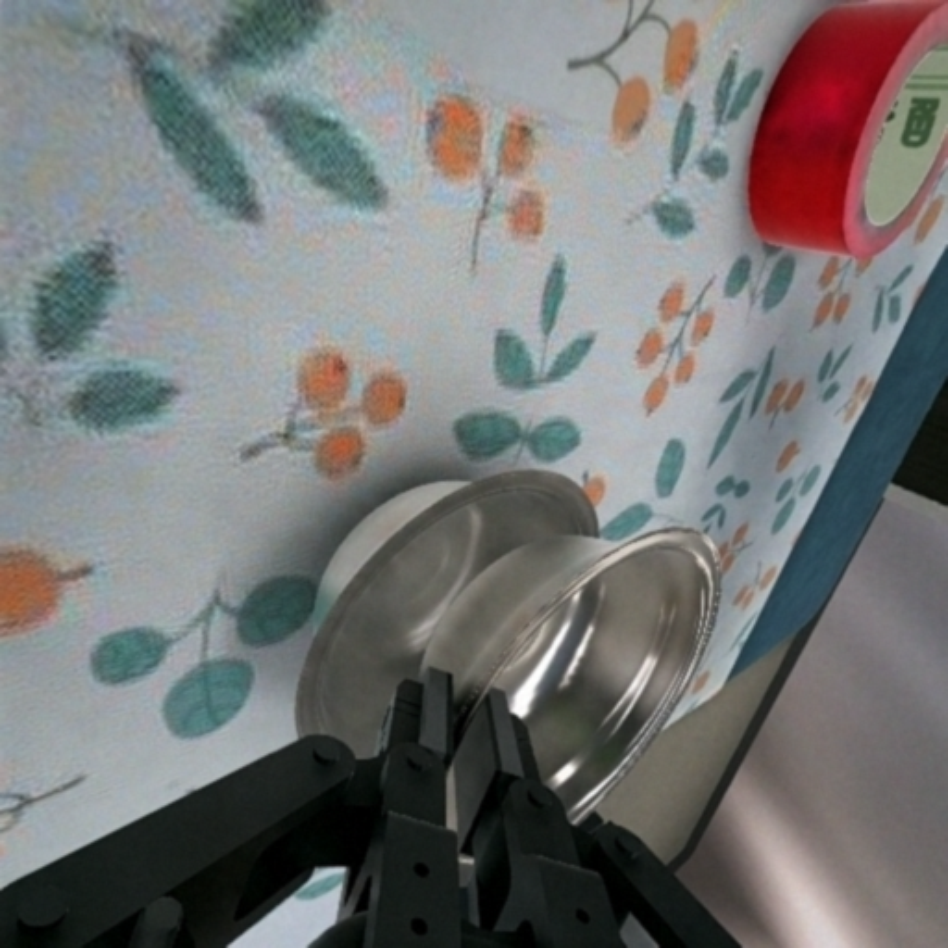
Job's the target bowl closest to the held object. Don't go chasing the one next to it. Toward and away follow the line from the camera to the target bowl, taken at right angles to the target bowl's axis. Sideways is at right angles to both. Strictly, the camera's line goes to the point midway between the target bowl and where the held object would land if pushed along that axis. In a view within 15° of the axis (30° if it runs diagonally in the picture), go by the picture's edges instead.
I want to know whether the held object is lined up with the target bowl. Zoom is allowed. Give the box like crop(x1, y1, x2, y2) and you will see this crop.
crop(190, 390, 720, 920)
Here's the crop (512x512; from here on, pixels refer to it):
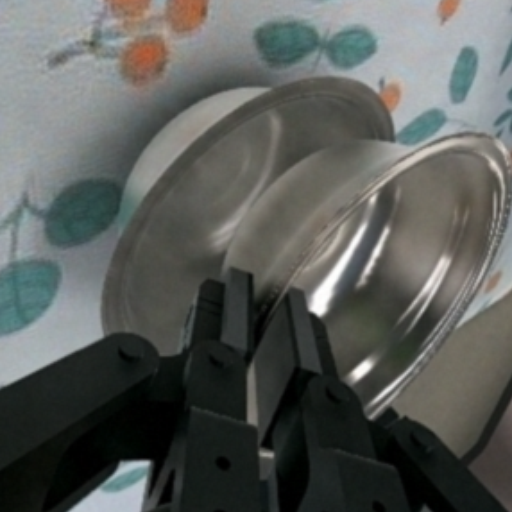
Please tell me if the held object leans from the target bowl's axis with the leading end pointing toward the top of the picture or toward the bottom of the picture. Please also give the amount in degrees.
1° down
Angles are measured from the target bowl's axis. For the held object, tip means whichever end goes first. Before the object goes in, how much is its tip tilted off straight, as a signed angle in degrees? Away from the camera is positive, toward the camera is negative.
+2°
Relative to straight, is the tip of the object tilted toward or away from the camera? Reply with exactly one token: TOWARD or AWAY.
AWAY
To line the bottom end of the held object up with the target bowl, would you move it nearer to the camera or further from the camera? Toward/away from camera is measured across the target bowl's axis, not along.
nearer
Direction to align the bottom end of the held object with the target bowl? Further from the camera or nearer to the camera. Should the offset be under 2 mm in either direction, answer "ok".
nearer
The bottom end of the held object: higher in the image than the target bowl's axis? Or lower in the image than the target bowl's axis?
higher
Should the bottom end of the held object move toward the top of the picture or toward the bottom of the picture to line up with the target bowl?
down
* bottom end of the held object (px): [302, 231]
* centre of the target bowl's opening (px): [271, 235]
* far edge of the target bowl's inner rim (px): [322, 283]
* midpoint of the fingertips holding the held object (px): [253, 320]
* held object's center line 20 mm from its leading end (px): [338, 264]
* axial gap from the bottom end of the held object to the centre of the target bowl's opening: 5 mm
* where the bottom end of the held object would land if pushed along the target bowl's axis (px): [294, 224]
